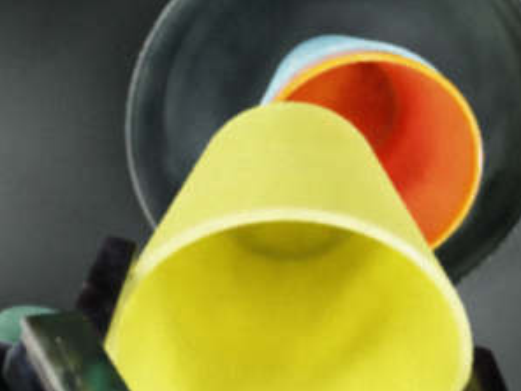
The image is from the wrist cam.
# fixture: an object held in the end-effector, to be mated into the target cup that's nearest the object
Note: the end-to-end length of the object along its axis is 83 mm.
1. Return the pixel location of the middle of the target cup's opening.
(366, 170)

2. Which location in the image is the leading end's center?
(288, 182)

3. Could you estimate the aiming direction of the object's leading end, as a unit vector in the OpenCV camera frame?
[0.01, -0.49, 0.87]

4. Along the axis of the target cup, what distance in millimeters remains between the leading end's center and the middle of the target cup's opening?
18 mm

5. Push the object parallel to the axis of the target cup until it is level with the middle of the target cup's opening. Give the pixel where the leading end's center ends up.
(285, 163)

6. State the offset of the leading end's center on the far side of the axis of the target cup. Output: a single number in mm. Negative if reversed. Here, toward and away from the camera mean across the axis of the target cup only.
-11

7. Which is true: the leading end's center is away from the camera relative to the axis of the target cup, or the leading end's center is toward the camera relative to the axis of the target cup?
Toward

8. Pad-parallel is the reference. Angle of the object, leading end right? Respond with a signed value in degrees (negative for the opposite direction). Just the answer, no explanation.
0

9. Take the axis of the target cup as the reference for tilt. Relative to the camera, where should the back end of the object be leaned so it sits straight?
Toward the camera

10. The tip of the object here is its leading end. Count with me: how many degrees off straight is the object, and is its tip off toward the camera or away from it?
6 degrees, toward the camera.
